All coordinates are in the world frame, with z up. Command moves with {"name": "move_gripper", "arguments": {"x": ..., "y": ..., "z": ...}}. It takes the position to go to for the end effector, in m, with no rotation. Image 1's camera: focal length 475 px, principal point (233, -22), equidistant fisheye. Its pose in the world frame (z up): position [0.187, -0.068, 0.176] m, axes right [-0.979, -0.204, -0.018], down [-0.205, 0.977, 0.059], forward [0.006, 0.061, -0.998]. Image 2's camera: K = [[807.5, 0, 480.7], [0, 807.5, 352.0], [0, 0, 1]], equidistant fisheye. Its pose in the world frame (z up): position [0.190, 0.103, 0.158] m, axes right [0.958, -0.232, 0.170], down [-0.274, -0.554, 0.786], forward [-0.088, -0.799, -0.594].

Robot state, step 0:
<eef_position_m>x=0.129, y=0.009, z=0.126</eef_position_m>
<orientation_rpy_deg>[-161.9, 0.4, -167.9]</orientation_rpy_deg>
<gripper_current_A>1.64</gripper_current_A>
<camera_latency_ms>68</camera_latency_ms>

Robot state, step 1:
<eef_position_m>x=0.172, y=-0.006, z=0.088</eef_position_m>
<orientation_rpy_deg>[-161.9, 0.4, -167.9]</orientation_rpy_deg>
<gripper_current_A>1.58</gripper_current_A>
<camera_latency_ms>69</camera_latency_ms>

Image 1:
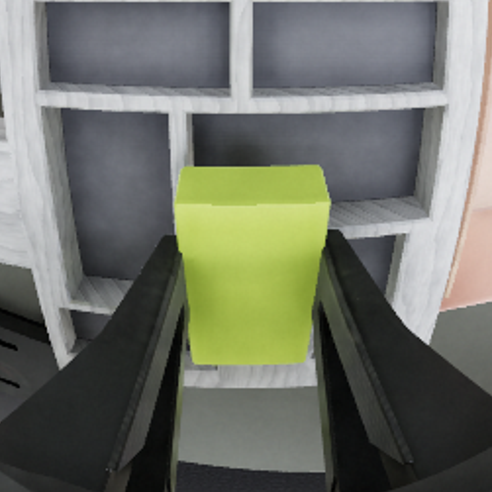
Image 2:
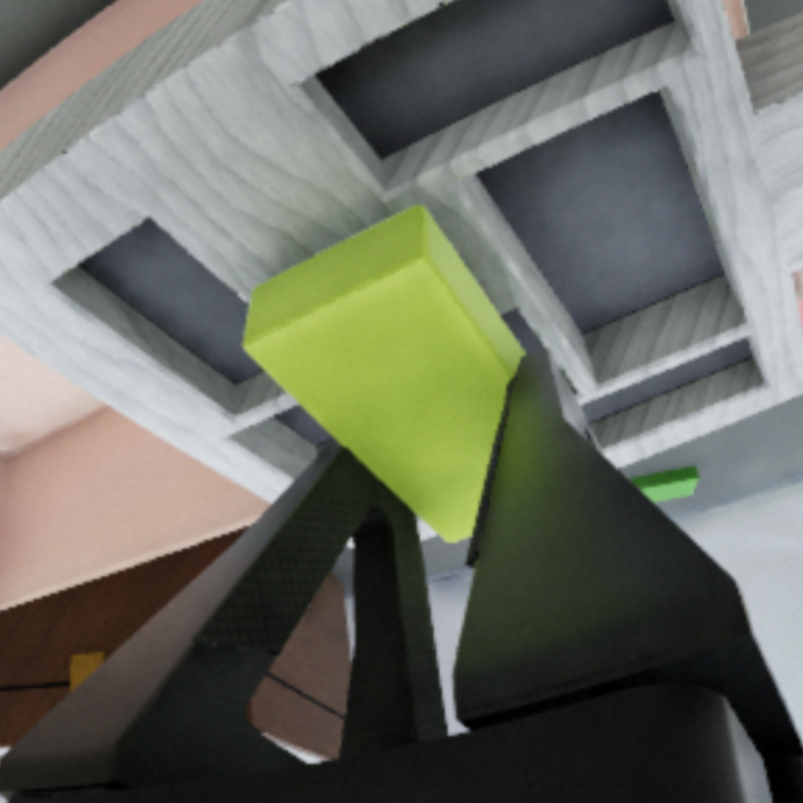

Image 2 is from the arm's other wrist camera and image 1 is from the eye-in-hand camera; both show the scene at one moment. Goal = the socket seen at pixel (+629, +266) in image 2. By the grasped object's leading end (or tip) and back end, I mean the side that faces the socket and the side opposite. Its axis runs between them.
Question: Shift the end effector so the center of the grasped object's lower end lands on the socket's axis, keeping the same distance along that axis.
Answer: {"name": "move_gripper", "arguments": {"x": 0.207, "y": -0.004, "z": 0.088}}
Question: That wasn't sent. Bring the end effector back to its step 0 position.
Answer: {"name": "move_gripper", "arguments": {"x": 0.129, "y": 0.009, "z": 0.126}}
